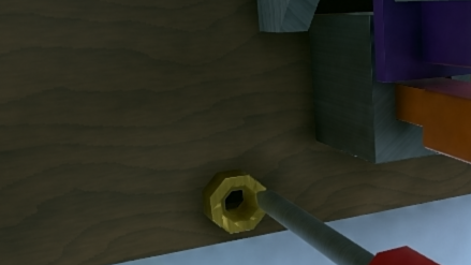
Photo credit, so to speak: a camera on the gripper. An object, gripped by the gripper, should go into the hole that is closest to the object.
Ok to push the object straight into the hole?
No. Move the object 5.4 mm left and 2.3 mm down in the image. Then slide it straight in.

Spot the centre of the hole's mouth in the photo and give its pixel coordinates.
(239, 204)

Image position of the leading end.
(259, 194)

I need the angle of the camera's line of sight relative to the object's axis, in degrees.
24

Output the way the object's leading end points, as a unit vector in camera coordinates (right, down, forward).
[-0.51, -0.21, 0.83]

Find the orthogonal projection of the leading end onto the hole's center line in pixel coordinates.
(240, 205)

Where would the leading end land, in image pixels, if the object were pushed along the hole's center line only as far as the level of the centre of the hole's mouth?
(258, 193)
